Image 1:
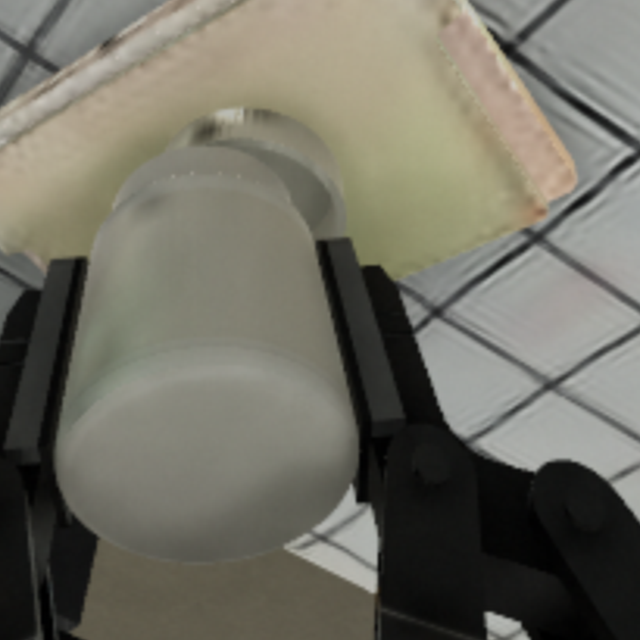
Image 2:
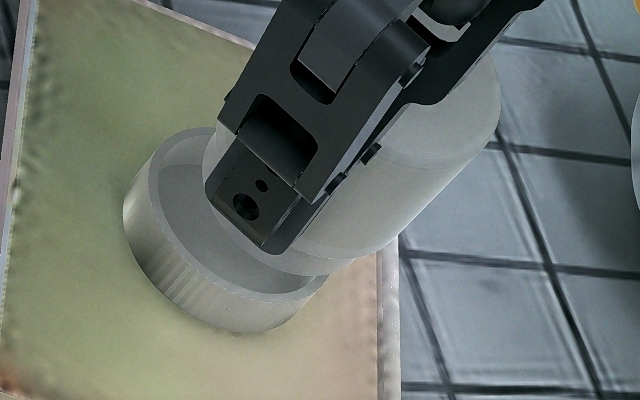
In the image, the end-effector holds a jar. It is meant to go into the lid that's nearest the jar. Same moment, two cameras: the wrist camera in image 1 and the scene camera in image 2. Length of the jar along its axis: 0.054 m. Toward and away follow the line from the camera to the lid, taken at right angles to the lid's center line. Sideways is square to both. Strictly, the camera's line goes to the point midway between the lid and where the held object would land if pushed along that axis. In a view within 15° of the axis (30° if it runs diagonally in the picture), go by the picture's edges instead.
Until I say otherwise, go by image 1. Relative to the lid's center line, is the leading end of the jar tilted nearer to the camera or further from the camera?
Further
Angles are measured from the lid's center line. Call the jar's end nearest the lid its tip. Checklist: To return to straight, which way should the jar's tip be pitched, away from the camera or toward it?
The tip should be pitched 2.2° toward the camera.
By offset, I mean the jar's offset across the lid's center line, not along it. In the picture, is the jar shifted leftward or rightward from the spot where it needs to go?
It's shifted leftward.
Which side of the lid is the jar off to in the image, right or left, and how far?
Left, 10.1 mm
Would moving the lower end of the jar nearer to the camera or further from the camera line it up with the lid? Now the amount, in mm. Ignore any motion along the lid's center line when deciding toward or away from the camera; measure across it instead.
Further, 2.5 mm
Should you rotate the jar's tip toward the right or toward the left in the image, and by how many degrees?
Toward the right, 7.3°
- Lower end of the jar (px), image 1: (202, 221)
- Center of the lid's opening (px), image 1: (246, 219)
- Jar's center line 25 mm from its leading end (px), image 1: (204, 314)
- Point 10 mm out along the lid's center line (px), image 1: (244, 252)
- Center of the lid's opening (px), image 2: (243, 212)
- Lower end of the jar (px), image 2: (288, 192)
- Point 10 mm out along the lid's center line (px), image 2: (265, 186)
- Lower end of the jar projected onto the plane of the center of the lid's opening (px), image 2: (277, 205)
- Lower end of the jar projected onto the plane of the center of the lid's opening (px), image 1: (205, 206)
